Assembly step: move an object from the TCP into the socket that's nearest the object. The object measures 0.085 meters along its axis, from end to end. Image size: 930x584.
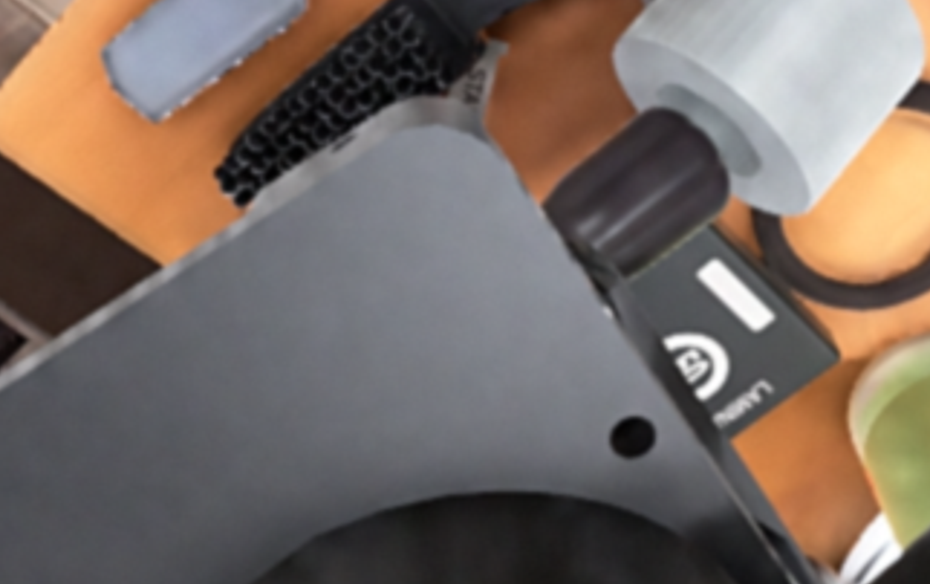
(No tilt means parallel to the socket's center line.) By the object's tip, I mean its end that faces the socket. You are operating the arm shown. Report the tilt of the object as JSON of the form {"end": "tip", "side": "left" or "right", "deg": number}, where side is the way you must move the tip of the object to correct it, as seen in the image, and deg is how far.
{"end": "tip", "side": "left", "deg": 11}
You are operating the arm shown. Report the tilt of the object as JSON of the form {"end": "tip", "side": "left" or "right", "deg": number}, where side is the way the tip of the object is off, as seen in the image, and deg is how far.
{"end": "tip", "side": "right", "deg": 11}
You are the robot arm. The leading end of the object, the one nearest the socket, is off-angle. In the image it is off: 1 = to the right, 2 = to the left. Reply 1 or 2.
1
